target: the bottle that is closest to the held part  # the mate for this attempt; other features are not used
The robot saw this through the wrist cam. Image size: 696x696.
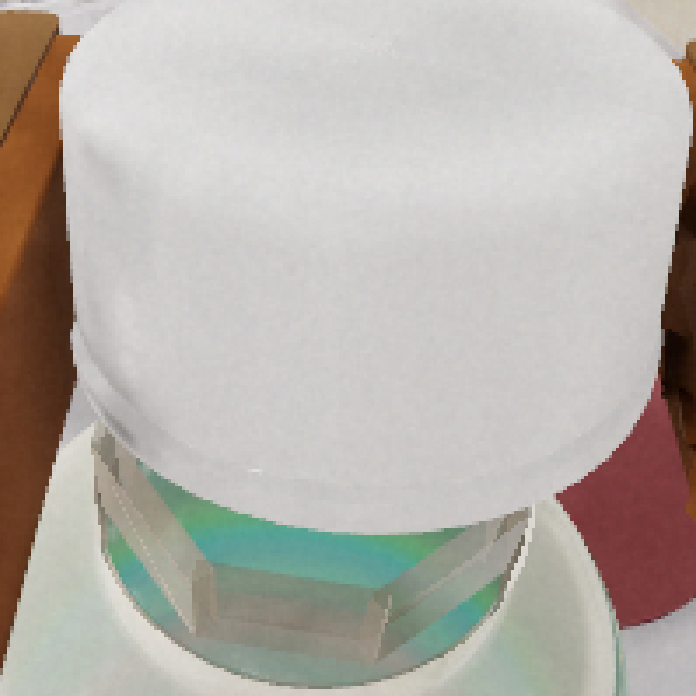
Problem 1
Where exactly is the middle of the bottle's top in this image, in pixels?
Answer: [321, 406]

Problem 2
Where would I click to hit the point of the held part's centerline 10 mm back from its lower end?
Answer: [373, 161]

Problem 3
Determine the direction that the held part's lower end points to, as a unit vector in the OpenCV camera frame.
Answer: [-0.04, 0.91, 0.42]

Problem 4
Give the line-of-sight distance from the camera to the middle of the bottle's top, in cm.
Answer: 6.3 cm

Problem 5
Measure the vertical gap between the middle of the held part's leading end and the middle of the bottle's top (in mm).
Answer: 4.4

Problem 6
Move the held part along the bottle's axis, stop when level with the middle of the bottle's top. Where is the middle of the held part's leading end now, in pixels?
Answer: [357, 375]

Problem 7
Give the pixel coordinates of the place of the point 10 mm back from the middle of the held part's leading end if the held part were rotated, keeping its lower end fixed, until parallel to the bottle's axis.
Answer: [387, 198]

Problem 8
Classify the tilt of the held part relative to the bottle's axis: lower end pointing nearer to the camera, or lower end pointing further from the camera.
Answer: Nearer

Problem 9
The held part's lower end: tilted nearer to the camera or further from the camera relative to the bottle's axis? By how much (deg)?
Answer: 15.4° nearer

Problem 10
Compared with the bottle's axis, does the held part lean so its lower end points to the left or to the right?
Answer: Right

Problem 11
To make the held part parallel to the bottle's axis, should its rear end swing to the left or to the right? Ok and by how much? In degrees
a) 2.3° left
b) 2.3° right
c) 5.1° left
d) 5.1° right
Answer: d

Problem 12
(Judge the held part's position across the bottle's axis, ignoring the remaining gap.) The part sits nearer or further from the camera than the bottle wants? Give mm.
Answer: Further, 2.4 mm.
